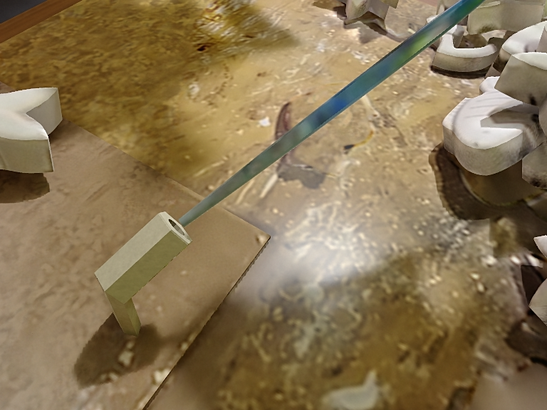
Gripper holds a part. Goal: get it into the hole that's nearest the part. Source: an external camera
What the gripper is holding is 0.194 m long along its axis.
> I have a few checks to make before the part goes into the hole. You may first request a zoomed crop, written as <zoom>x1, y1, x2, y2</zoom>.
<zoom>140, 160, 250, 270</zoom>
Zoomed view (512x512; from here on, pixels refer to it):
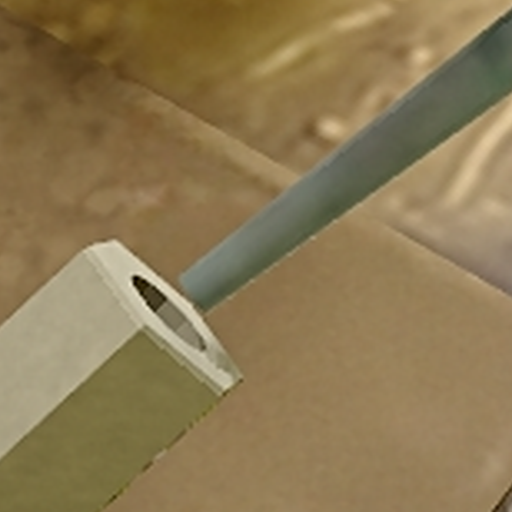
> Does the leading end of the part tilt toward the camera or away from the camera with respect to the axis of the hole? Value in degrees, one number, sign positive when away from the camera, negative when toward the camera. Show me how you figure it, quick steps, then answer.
If it were straight, the part would be seen about 79° from end-on
It's seen about 81° from end-on
Its back end leans 81 - 79 = 2° away from the camera, so its leading end points toward the camera
Final answer: -2
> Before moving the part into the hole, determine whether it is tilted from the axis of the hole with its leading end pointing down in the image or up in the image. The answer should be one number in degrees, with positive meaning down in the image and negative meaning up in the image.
-5
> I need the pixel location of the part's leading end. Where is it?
(192, 295)
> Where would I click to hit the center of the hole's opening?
(169, 313)
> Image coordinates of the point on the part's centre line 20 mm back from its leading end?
(402, 133)
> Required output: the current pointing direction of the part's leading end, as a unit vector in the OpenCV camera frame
[-0.79, 0.61, -0.03]
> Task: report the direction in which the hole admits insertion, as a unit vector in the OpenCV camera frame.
[-0.73, 0.68, 0.01]
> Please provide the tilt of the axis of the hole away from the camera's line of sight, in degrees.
78 deg
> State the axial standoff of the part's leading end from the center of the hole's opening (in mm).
2.5 mm
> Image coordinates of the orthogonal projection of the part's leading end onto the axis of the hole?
(193, 290)
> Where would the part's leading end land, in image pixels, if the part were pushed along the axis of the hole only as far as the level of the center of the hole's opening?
(168, 318)
